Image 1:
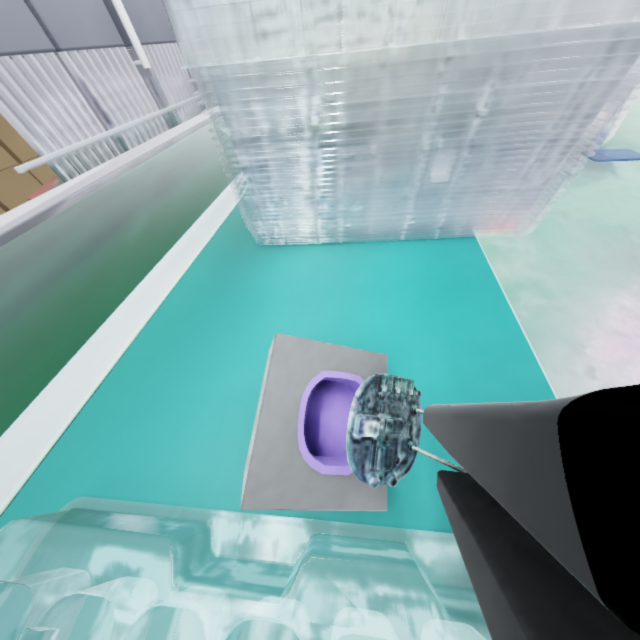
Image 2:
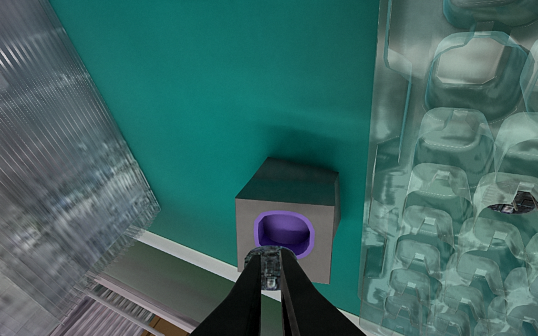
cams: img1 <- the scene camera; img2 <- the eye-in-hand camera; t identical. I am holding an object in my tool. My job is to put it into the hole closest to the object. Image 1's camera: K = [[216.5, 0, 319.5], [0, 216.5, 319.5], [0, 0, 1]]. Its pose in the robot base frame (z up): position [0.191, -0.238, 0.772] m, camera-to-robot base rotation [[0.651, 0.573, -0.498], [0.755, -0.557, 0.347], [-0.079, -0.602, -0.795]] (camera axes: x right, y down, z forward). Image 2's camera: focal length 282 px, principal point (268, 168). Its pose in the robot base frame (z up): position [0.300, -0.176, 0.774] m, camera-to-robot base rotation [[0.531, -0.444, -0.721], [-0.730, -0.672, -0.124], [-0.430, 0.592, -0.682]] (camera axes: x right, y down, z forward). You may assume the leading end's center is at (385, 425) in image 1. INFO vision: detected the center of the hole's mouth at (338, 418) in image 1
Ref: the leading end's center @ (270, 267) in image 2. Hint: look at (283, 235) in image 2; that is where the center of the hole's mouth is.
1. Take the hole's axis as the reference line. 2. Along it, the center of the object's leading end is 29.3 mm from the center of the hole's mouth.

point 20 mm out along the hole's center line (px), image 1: (365, 424)
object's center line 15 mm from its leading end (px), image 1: (444, 456)
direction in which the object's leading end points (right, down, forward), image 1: [-0.40, 0.09, 0.91]
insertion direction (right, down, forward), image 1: [-0.29, 0.32, 0.90]
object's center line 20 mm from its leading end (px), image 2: (271, 293)
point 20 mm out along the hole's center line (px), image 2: (276, 256)
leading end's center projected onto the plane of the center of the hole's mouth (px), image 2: (281, 235)
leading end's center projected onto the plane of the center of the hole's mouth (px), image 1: (339, 415)

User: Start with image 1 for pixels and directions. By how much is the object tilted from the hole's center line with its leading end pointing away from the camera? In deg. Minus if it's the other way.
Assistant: -10

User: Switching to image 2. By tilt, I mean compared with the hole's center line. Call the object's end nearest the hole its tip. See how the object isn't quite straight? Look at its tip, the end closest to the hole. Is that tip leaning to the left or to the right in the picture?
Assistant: Left

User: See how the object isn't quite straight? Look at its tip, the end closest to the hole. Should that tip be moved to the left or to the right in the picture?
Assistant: Right
